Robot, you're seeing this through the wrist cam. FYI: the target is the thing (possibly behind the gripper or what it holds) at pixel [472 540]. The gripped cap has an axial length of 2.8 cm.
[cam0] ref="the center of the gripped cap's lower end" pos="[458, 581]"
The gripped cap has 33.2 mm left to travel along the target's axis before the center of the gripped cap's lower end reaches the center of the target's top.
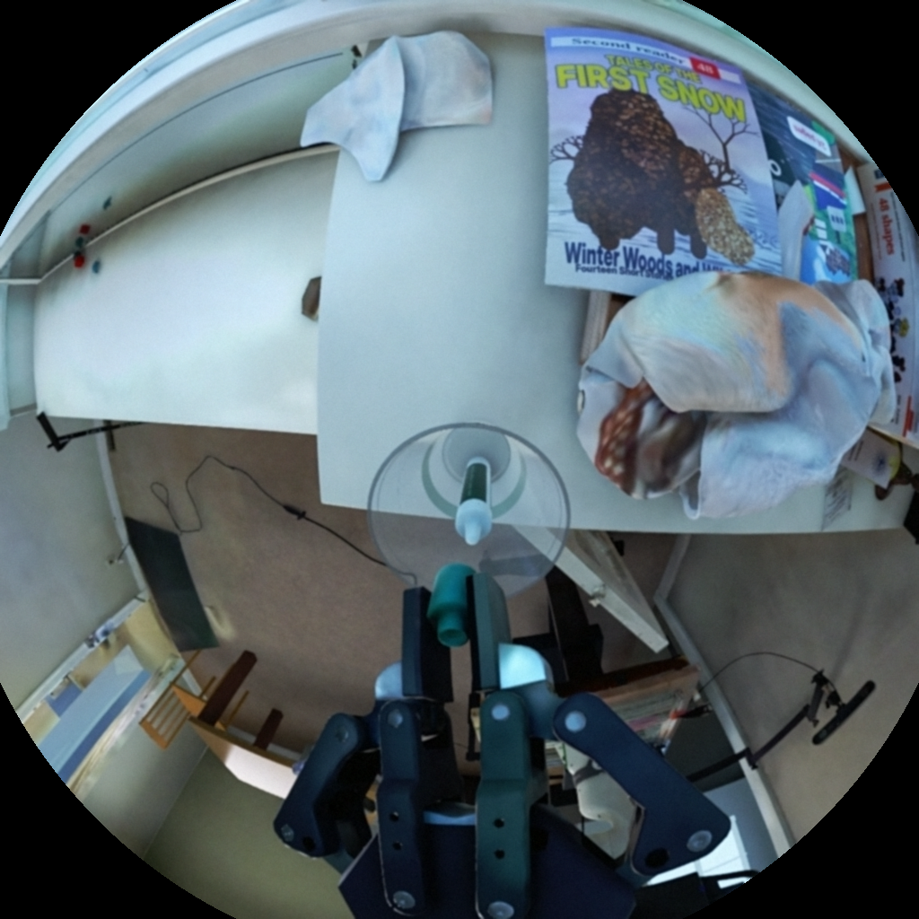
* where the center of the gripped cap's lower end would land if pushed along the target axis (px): [464, 537]
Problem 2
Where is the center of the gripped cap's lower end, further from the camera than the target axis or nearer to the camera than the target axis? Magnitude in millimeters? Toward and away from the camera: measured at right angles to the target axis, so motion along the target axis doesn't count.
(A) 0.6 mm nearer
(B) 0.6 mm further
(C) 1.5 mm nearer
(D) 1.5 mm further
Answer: C
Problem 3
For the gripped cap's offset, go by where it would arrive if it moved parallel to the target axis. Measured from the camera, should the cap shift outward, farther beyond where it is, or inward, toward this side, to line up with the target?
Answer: Outward
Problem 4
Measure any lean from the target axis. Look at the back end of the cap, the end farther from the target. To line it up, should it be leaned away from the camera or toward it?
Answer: Toward it
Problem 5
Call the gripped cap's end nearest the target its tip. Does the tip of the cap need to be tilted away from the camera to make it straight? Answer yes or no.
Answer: yes
